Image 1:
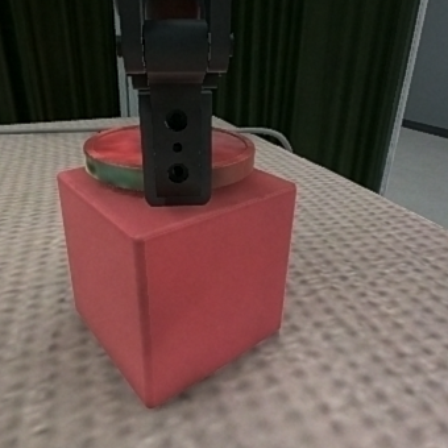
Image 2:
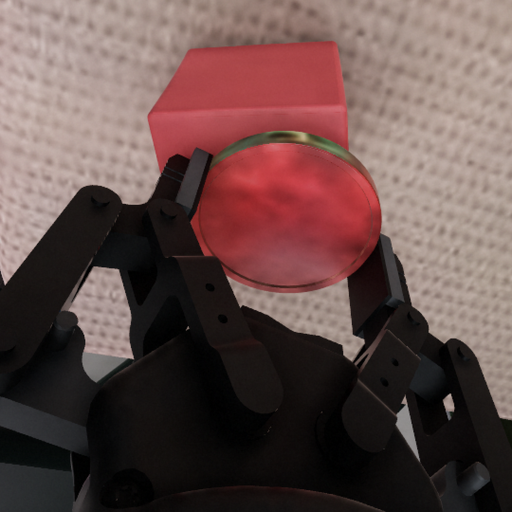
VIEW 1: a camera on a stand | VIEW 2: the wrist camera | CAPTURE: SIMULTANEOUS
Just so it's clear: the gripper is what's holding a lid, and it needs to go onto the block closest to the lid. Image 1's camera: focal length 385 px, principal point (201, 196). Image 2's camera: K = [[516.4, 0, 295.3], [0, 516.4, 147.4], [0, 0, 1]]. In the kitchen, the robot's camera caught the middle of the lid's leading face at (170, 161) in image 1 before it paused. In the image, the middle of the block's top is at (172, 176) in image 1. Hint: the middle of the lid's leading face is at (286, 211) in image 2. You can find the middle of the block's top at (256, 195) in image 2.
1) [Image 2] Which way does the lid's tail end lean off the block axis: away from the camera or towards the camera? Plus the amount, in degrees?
1° away
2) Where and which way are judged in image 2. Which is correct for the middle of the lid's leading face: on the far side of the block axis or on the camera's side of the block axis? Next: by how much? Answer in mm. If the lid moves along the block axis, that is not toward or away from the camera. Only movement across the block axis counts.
4.6 mm to the far side
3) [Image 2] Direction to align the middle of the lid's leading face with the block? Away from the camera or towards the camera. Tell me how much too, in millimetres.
4.6 mm towards
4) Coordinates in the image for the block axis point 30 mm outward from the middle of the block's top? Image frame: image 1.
(171, 100)
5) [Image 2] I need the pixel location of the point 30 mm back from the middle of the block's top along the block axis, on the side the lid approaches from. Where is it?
(249, 247)
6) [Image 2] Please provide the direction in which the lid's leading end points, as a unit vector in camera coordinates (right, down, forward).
[0.03, -0.51, 0.86]
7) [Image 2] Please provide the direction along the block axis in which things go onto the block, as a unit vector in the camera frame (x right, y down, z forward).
[0.01, -0.50, 0.87]
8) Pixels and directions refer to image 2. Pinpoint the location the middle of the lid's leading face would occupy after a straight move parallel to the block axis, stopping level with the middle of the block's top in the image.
(286, 207)
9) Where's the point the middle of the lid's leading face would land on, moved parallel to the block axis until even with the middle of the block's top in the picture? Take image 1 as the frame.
(170, 166)
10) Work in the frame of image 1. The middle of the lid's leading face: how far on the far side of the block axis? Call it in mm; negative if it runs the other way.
12.8
